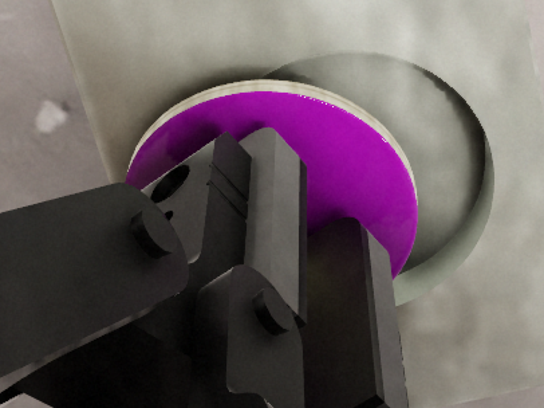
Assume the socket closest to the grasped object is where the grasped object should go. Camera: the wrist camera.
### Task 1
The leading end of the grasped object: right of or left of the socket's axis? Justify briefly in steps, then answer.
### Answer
Leading end at (270, 202), socket at (347, 187)
Gap along the axis ≈ 5.1 mm
Pushed straight in, it lands at (270, 187)
Its miss has a component of 76.7 px left
Scale that way ≈ 6.73 px/mm
Offset = 76.7 / 6.73 = 11.4 mm
So: left

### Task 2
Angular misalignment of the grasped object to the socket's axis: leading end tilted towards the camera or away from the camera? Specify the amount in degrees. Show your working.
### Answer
If it were straight, the grasped object would be seen about 26° from end-on
It's seen about 36° from end-on
Its tail end leans 36 - 26 = 10° away from the camera, so its leading end points towards the camera
So: towards, 10°

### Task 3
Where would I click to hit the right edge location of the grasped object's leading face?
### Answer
(417, 200)

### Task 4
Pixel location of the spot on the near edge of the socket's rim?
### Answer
(340, 50)

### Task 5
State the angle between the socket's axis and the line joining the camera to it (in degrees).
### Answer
26°

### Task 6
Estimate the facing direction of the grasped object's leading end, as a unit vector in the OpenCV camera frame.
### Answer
[0.08, -0.52, 0.85]
